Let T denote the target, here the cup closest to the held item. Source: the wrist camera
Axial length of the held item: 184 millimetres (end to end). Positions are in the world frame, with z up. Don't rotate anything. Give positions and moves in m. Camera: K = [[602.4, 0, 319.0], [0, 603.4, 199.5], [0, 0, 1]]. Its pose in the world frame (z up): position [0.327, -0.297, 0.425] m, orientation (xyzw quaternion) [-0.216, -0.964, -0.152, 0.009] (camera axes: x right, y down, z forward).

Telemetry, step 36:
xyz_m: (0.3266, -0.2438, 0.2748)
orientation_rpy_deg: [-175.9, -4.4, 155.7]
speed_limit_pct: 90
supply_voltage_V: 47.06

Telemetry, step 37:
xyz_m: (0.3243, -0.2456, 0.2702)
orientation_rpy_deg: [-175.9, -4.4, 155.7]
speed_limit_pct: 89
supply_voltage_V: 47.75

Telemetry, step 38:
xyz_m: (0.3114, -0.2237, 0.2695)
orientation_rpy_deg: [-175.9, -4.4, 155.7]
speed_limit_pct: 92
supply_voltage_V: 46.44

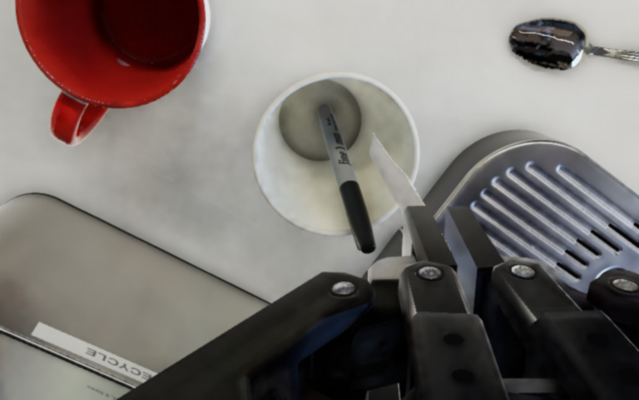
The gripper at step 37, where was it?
(0.3243, -0.2456, 0.2702)
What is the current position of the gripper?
(0.3114, -0.2237, 0.2695)
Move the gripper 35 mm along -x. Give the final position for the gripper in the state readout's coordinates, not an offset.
(0.2764, -0.2237, 0.2695)
